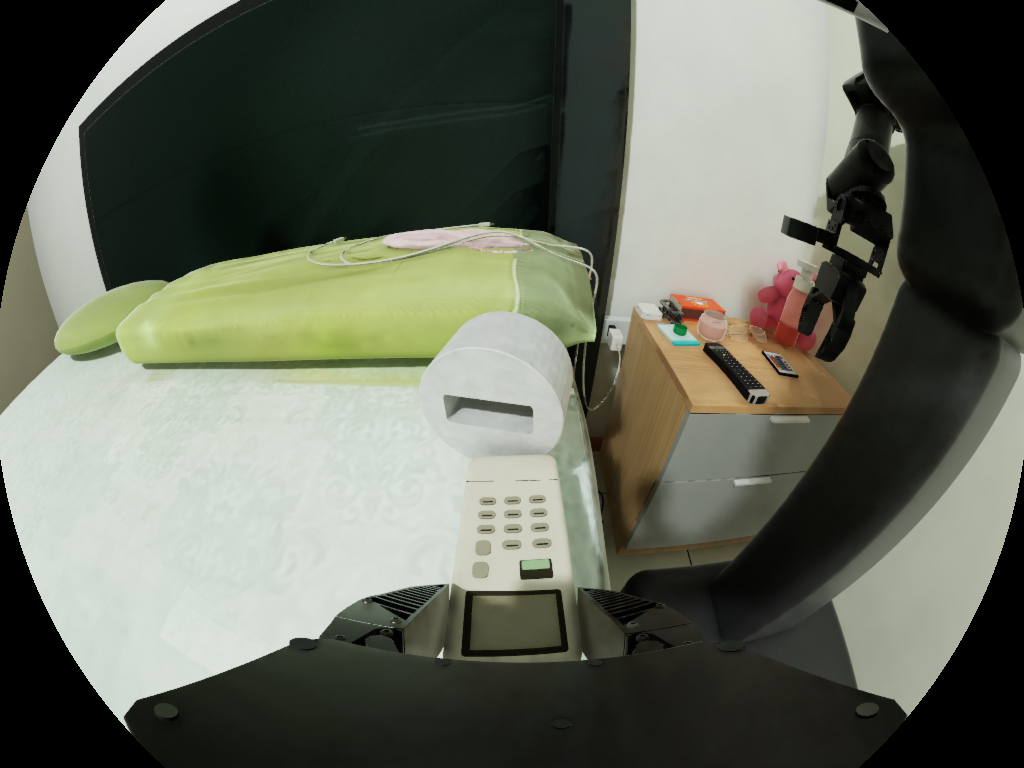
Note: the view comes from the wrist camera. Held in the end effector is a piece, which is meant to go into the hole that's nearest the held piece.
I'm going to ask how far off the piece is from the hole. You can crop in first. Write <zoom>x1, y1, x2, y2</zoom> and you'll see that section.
<zoom>290, 300, 730, 740</zoom>
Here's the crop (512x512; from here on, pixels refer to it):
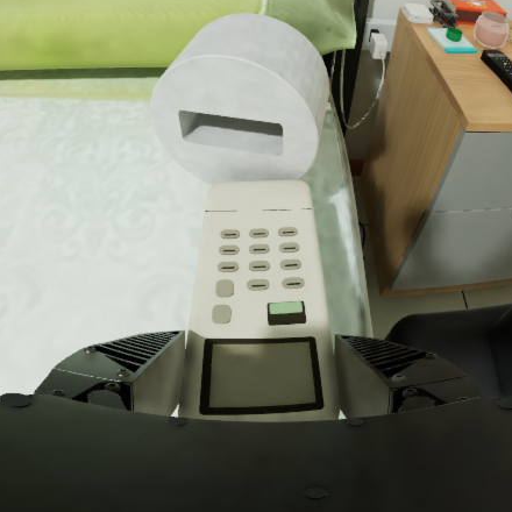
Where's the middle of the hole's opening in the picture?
(229, 133)
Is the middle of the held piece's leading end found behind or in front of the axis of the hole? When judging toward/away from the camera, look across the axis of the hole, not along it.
Behind
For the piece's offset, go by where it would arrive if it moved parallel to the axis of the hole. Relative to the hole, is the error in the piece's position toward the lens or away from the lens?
Away from the lens
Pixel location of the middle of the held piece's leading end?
(259, 192)
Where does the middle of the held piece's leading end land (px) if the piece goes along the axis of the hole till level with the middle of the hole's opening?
(262, 183)
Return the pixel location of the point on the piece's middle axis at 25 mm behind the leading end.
(259, 222)
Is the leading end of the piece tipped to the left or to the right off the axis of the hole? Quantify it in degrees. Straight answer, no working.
11.4° left
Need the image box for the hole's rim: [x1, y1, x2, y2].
[177, 109, 283, 156]
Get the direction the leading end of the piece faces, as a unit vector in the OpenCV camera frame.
[0.00, -0.45, 0.89]
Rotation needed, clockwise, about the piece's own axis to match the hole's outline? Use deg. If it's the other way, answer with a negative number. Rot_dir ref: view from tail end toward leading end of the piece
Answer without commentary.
1.3
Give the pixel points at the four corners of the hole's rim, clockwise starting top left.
(177, 109), (283, 124), (282, 156), (183, 141)
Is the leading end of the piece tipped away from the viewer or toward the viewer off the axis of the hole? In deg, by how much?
12.4° away
